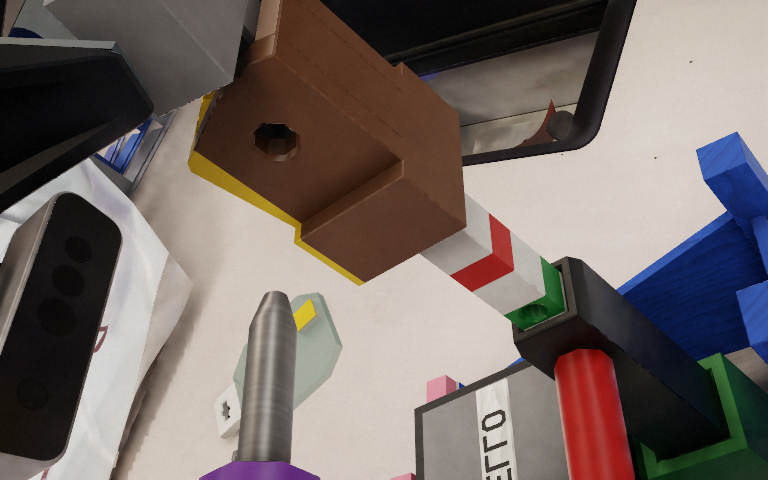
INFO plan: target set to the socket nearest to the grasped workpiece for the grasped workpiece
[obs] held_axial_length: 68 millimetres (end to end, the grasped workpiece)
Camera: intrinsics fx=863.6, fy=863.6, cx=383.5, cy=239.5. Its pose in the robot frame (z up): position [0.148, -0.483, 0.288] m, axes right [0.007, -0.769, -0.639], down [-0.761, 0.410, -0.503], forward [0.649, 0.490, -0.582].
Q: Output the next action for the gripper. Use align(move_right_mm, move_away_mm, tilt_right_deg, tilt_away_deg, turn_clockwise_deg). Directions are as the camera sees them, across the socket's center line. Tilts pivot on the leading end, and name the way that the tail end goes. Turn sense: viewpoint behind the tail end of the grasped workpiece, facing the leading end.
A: align(-3.0, 0.5, -1, 0, 0)
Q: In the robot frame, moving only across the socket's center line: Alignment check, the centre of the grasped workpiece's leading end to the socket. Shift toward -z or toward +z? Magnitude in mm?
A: 2.0 mm +z
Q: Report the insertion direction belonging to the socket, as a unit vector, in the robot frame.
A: [1.00, 0.00, 0.00]
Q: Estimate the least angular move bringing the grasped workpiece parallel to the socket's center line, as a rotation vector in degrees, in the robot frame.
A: [0, 1, -1]
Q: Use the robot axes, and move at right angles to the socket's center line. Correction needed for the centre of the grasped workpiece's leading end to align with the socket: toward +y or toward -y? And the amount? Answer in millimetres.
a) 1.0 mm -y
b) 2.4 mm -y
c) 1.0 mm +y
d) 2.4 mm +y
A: d
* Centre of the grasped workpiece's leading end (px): (275, 296)
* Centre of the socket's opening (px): (274, 142)
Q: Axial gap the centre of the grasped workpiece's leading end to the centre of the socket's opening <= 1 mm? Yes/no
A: No
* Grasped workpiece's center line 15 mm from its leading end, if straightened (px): (266, 384)
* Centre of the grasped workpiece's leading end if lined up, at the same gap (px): (255, 296)
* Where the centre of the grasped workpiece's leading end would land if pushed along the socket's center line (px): (292, 142)
